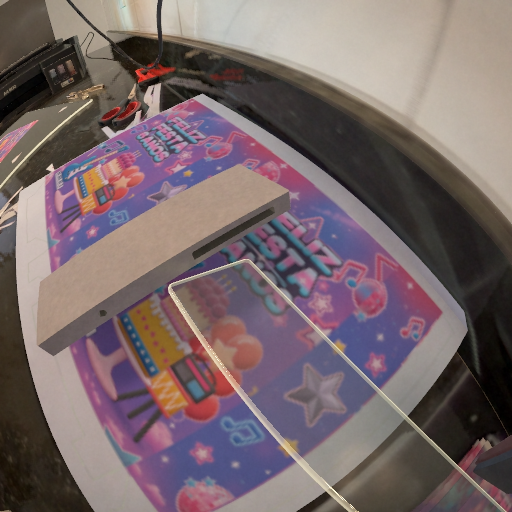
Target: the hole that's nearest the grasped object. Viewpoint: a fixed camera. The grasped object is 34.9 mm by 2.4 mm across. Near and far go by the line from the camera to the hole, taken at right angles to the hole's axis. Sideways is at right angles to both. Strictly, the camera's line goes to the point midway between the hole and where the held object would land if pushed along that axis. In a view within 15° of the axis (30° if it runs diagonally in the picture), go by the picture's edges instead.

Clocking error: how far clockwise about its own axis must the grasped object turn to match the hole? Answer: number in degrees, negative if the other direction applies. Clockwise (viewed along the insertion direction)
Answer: -23
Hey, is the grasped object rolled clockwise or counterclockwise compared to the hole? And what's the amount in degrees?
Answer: 23 degrees clockwise
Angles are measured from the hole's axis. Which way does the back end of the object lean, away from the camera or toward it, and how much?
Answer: Away from the camera, 8 degrees.
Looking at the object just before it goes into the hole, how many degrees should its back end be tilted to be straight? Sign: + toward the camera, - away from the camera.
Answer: +8°
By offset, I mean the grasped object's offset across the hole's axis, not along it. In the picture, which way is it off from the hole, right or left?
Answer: left
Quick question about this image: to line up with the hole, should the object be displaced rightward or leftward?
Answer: It should be displaced rightward.
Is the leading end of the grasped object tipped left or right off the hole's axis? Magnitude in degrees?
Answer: 0 degrees
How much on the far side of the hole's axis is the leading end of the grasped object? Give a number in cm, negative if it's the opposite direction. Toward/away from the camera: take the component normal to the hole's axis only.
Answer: +0.33
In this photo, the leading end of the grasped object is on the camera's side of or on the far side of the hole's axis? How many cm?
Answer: 0.33 cm to the far side
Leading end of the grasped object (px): (210, 271)
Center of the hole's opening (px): (235, 231)
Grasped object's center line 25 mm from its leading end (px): (251, 321)
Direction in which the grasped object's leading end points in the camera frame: [-0.61, -0.60, 0.52]
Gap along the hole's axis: 0.32 cm
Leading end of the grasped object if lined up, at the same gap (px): (240, 235)
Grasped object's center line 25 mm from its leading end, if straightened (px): (247, 318)
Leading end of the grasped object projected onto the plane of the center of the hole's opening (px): (206, 266)
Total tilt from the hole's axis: 8 degrees
